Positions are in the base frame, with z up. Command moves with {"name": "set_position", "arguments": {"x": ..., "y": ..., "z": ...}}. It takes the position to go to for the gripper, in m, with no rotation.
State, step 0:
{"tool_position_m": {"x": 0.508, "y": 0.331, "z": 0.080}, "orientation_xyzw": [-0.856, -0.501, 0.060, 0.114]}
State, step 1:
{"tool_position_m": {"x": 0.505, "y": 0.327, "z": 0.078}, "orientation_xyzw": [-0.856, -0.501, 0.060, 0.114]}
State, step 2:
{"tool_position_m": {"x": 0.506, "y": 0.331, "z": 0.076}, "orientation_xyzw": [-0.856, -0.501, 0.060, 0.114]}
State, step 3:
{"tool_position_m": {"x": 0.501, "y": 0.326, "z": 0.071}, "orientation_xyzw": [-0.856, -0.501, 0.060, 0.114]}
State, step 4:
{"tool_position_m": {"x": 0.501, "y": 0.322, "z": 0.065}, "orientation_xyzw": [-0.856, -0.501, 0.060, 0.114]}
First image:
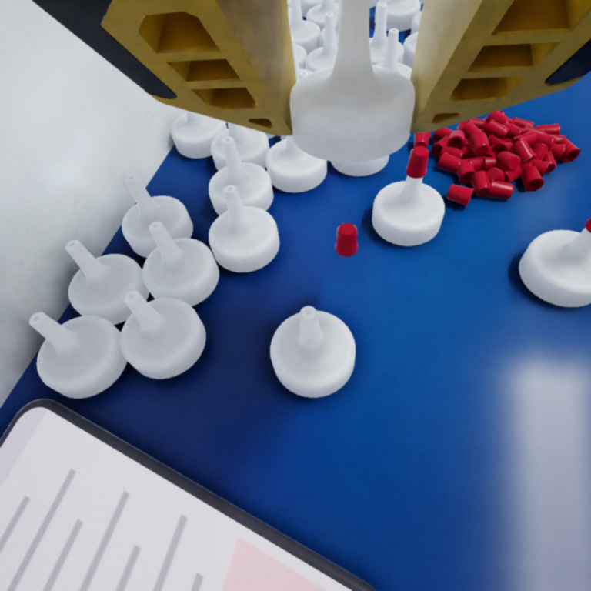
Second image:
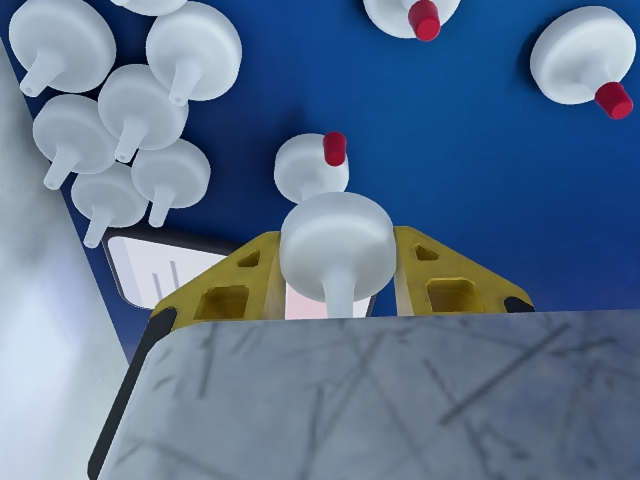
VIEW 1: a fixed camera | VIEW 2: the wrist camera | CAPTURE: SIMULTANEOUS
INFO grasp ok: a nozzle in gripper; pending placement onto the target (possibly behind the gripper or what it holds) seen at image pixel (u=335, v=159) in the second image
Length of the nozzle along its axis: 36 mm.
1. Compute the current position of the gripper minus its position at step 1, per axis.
{"x": -0.004, "y": -0.005, "z": -0.013}
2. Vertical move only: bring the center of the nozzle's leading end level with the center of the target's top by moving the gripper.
{"name": "set_position", "arguments": {"x": 0.501, "y": 0.322, "z": 0.027}}
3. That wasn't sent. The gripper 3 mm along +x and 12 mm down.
{"name": "set_position", "arguments": {"x": 0.504, "y": 0.322, "z": 0.053}}
